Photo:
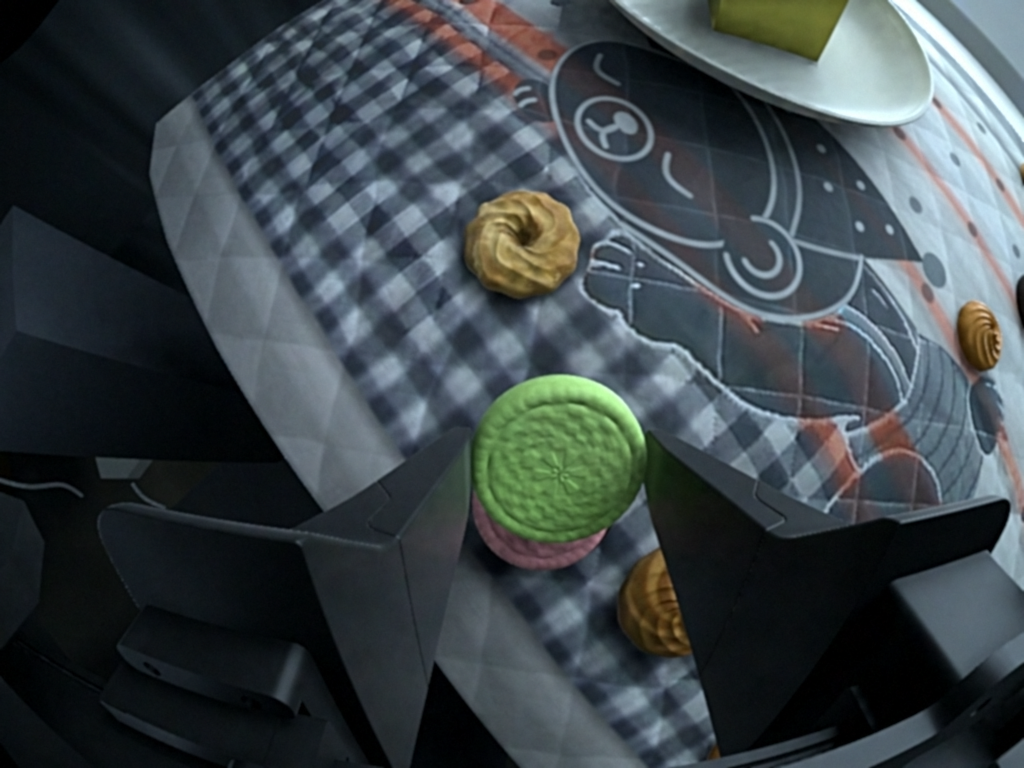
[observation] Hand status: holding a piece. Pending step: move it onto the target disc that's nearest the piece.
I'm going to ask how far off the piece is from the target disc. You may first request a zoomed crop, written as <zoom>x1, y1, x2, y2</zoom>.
<zoom>390, 250, 790, 650</zoom>
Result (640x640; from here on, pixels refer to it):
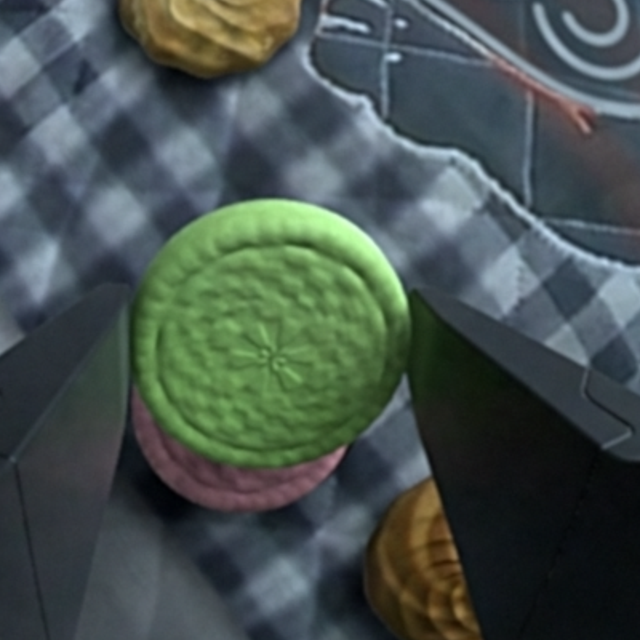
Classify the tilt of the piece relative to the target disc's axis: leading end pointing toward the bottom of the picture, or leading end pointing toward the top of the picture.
Up
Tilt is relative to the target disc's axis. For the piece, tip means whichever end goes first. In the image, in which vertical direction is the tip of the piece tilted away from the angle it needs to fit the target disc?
Up
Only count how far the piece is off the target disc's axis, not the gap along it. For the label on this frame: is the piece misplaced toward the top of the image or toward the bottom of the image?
Top
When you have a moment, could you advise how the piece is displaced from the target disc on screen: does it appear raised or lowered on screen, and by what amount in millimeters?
Raised, 13.3 mm
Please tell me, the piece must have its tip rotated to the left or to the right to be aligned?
To the right.
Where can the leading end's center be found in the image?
(266, 327)
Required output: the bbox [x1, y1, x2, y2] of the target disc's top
[133, 294, 354, 512]
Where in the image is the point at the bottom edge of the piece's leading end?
(262, 438)
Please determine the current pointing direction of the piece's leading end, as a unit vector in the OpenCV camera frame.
[0.01, -0.29, 0.96]
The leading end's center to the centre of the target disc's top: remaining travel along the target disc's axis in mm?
Can't tell exactly when looking along the axis: about 6 to 20 mm. A side view would settle it.
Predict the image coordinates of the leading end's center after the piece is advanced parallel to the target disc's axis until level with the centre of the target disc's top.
(264, 327)
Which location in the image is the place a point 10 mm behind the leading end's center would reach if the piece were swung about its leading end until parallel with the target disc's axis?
(268, 327)
